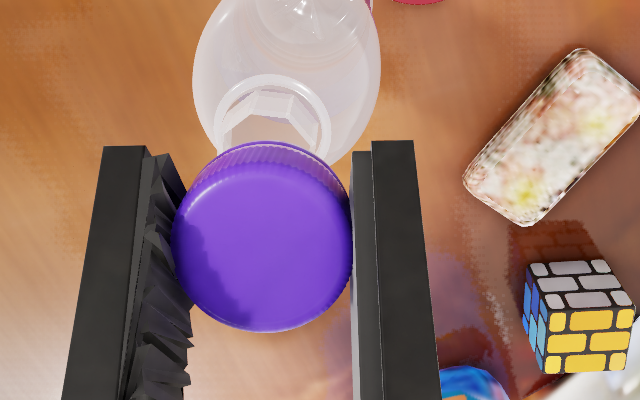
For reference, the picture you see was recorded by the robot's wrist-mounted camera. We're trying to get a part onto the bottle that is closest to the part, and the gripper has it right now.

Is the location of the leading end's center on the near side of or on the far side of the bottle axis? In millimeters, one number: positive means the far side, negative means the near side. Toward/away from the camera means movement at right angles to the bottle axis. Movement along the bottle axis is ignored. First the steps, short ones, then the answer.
Leading end at (269, 218), bottle at (265, 156)
Gap along the axis ≈ 36.4 mm
Pushed straight on, it lands at (286, 140)
Its miss has a component of 20.3 px to the near side
Scale that way ≈ 3.87 px/mm
Offset = 20.3 / 3.87 = 5.2 mm
=> -5.2
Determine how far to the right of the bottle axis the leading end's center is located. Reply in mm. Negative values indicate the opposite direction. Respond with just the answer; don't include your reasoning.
3.7
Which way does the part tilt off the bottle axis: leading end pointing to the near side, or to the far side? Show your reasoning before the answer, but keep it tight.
If it were straight, the part would be seen about 31° from end-on
It's seen about 21° from end-on
Its rear end leans 31 - 21 = 10° to the near side, so its leading end points to the far side
=> far side
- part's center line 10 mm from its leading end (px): (265, 239)
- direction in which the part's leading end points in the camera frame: [-0.01, -0.33, 0.95]
